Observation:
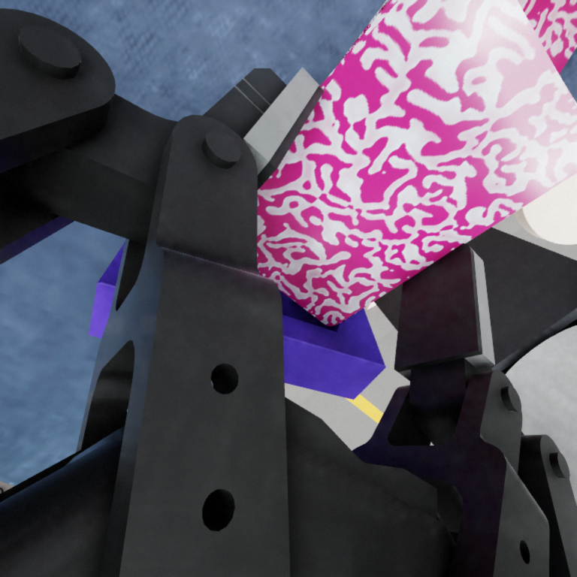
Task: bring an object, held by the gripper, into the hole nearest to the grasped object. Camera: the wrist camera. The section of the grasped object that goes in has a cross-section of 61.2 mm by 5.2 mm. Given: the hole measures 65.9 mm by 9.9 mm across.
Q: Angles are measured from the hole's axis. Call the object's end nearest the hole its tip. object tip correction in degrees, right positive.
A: 16
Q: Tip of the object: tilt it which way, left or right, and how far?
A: 16° to the right
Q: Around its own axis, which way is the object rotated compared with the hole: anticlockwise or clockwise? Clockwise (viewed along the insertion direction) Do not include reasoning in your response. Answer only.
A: clockwise
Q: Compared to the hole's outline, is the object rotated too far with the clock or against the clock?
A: with
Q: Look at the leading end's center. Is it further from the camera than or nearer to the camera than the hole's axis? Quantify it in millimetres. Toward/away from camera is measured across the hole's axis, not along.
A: further, 0.1 mm
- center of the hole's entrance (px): [264, 300]
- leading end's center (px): [273, 282]
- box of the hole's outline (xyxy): [171, 268, 339, 329]
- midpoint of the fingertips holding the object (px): [371, 201]
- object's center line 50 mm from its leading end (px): [389, 180]
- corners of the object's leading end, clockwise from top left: [210, 230], [330, 319], [330, 329], [205, 238]
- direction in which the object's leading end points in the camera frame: [-0.64, 0.54, 0.54]
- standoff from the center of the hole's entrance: 8.7 mm
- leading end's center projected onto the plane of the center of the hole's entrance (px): [264, 300]
